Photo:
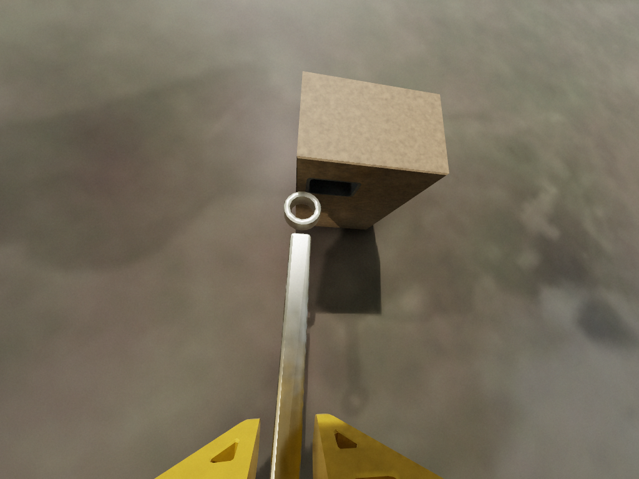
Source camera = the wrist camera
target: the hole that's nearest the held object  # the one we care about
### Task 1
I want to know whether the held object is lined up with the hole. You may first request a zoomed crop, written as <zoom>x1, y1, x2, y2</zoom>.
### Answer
<zoom>180, 90, 400, 310</zoom>
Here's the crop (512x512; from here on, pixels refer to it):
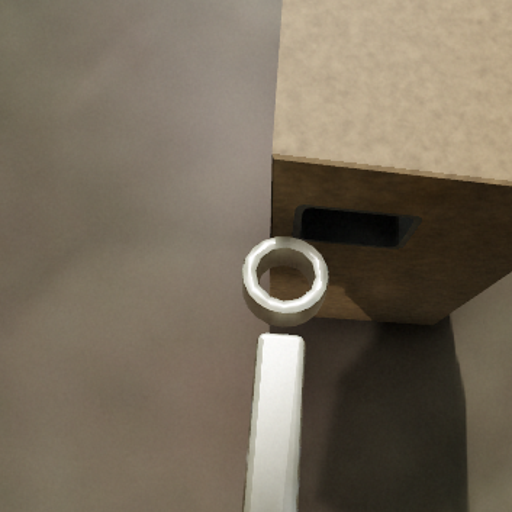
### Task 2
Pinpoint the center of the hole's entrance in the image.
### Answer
(354, 229)
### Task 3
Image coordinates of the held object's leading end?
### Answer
(287, 244)
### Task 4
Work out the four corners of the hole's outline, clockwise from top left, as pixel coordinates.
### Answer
(303, 206), (416, 218), (396, 247), (298, 238)
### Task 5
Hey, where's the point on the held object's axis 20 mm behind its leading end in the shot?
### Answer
(280, 350)
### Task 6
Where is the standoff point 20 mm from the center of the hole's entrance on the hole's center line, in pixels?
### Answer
(351, 330)
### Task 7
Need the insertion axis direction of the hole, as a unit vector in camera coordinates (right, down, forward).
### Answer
[0.04, -0.98, 0.21]
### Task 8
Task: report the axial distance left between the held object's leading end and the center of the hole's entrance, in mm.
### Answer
5.6 mm
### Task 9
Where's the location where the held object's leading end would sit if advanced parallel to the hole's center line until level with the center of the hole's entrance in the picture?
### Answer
(289, 216)
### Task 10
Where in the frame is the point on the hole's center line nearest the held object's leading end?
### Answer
(353, 256)
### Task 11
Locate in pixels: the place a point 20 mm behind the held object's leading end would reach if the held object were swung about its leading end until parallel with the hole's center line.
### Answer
(281, 353)
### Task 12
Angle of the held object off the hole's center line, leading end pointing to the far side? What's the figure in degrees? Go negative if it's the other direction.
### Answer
6
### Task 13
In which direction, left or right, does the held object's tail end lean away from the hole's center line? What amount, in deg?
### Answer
0 degrees
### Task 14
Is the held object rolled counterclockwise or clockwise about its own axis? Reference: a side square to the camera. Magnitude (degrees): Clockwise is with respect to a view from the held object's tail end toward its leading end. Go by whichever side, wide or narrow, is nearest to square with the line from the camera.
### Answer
clockwise, 1 degree
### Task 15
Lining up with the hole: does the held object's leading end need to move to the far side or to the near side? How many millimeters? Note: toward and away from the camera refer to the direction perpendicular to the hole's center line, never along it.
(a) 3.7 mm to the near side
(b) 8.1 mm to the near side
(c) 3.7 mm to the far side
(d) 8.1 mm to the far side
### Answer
c
